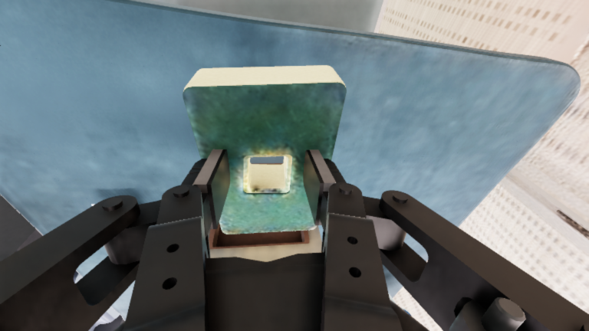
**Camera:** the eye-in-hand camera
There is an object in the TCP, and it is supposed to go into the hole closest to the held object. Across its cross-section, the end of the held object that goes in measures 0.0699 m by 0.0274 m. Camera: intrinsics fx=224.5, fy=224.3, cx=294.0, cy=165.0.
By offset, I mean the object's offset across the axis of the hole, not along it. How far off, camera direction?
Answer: 3 mm too close to the camera.

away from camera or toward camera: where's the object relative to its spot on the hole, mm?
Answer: toward camera, 3 mm

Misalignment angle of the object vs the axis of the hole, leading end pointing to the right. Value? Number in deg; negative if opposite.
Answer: 1
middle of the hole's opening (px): [260, 228]
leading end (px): [269, 218]
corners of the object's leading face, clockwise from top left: [229, 206], [308, 203], [314, 230], [224, 235]
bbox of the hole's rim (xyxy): [211, 212, 305, 247]
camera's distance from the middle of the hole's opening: 19.8 cm
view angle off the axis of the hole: 36°
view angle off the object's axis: 38°
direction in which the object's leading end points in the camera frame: [-0.05, 0.78, 0.63]
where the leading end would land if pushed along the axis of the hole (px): [269, 230]
